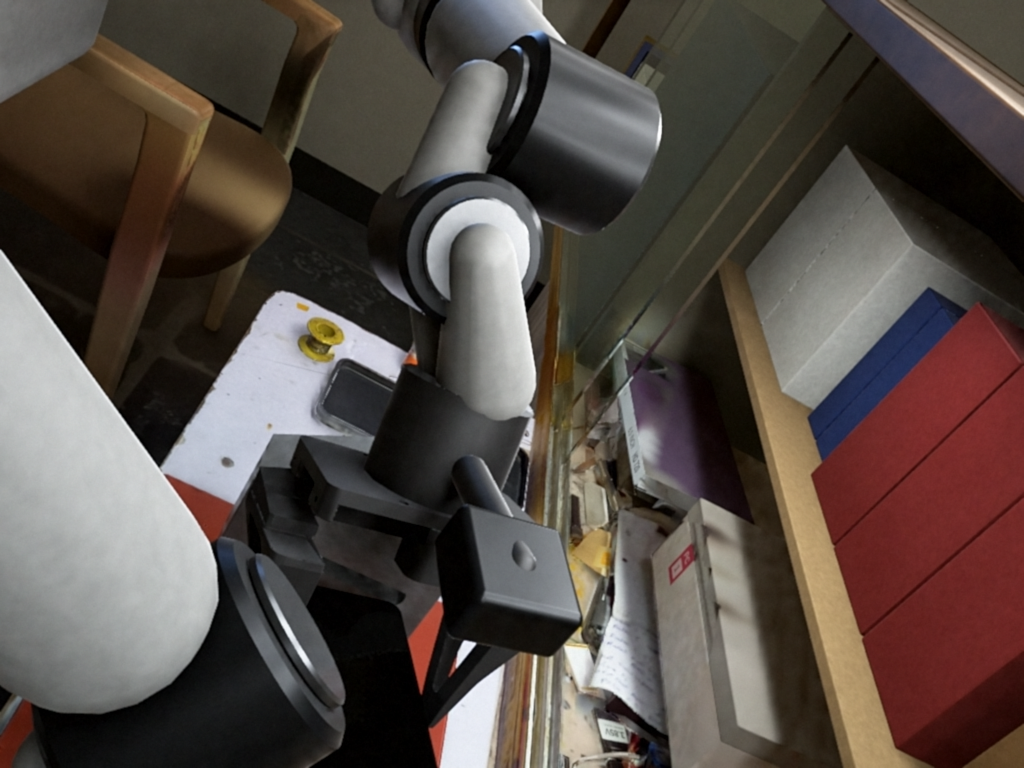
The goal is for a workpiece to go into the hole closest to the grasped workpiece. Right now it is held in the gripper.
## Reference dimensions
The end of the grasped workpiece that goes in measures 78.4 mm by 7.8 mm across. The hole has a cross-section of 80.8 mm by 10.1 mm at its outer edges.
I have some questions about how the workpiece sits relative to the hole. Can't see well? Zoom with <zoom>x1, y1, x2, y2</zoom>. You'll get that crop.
<zoom>150, 398, 520, 768</zoom>
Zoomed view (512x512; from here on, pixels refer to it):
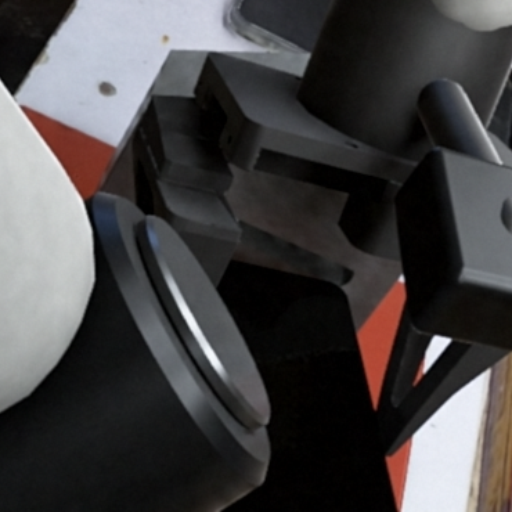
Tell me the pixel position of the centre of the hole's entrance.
[251, 236]
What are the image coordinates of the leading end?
[243, 267]
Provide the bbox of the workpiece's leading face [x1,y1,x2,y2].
[140, 238, 338, 295]
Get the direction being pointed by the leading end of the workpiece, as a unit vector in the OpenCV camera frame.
[-0.26, -0.51, 0.82]
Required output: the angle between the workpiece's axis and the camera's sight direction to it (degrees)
43 degrees
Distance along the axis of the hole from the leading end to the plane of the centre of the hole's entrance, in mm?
17.5 mm
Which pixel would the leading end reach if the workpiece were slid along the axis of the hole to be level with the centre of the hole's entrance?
[253, 232]
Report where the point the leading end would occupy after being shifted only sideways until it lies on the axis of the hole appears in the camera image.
[241, 271]
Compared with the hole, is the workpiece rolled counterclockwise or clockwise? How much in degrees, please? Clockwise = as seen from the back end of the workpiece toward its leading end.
0 degrees
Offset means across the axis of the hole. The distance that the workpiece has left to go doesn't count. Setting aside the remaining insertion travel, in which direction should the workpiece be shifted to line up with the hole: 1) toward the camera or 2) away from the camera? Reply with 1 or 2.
2
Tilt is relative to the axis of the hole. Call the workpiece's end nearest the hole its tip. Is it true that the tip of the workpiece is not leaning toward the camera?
Yes
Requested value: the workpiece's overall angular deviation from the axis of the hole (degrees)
18 degrees
